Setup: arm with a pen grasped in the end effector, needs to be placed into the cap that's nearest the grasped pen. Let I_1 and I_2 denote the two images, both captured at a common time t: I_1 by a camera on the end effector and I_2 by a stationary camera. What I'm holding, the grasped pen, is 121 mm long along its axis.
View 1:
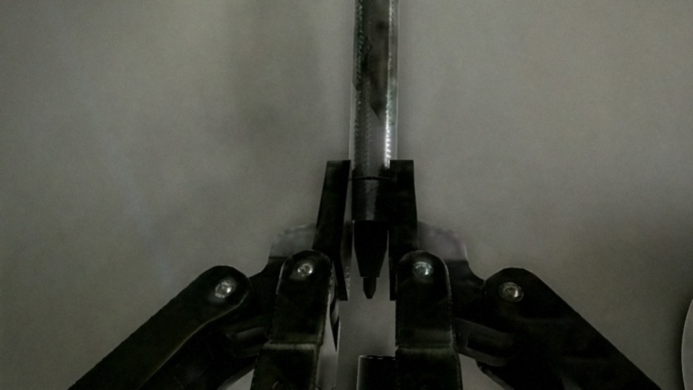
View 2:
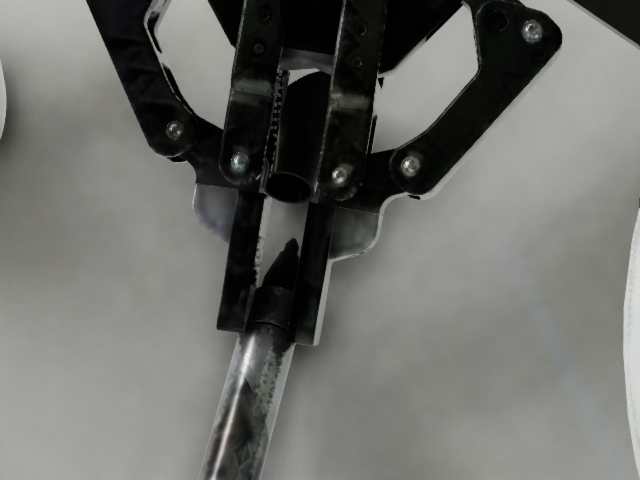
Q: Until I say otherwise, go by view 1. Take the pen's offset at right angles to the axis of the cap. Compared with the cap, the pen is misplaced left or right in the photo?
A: Left
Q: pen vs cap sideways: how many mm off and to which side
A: 5.3 mm, left
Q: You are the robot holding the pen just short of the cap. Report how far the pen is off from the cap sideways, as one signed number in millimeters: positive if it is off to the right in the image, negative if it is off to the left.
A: -5.3 mm
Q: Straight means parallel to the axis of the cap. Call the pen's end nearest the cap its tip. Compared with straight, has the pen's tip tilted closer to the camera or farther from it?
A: Farther from the camera.
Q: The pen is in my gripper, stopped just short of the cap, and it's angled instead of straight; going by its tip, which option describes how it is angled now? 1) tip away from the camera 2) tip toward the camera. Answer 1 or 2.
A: 1
